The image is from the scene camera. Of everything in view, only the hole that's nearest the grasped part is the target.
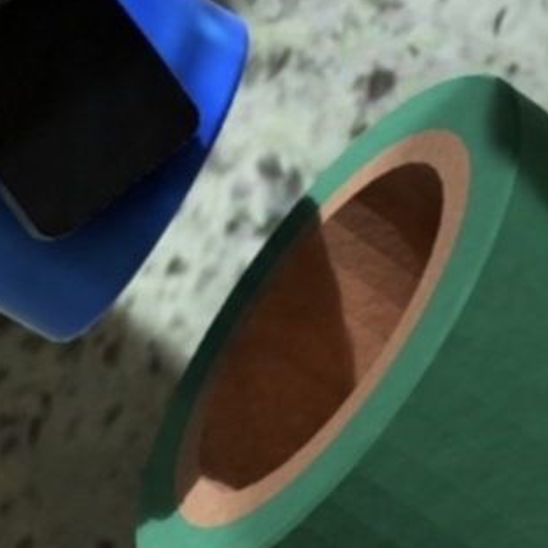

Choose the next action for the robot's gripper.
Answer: Tilt the grasped part's rear end 5 degrees up in the image and 5 degrees toward the camera, pivoting on its leading end. Move the grasped part 3 mm down in the image and 16 mm toward the camera. Then slide it straight in.
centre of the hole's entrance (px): (318, 325)
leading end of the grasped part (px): (155, 184)
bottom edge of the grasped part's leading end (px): (62, 345)
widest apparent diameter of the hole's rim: 390 px
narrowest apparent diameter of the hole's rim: 127 px
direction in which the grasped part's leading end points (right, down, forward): [0.85, 0.48, 0.23]
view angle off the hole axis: 71 degrees
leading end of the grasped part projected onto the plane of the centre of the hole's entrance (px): (294, 279)
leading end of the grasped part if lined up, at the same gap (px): (175, 227)
